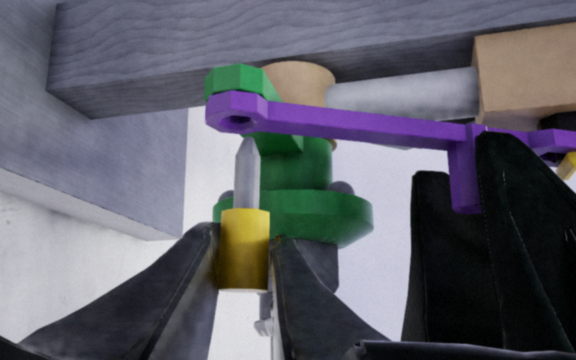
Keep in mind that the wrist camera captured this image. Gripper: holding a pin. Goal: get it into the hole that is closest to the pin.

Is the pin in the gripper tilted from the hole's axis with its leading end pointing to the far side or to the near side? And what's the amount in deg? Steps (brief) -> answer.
Leading end at (248, 137)
30 mm back along its center line: (245, 242)
If it were straight, that would be at (247, 242)
The difference has a component of 0.1 px to the near side
At about 0.6 px/mm, that's 0.1 / 0.6 = 0.2 mm
Its tail end leans asin(0.2 / 30) = 0° that way
Answer: 0 deg

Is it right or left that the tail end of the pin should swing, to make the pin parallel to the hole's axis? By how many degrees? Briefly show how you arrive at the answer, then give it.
Leading end at (248, 137)
30 mm back along its center line: (245, 242)
If it were straight, that would be at (247, 242)
The difference has a component of 2.1 px left
At about 3.7 px/mm, that's 2.1 / 3.7 = 0.6 mm
Its tail end leans asin(0.6 / 30) = 1° that way, so its leading end points right
Answer: right, 1 deg

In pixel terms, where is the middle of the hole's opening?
(237, 122)

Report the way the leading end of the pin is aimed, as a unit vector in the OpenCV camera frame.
[0.01, -0.96, 0.27]

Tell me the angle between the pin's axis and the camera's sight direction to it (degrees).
70 deg

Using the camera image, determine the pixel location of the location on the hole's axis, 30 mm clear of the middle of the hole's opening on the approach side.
(235, 223)

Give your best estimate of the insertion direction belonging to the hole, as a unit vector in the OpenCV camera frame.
[0.00, -0.96, 0.26]

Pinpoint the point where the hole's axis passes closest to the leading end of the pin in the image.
(237, 140)

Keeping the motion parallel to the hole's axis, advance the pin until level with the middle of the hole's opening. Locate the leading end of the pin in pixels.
(249, 120)
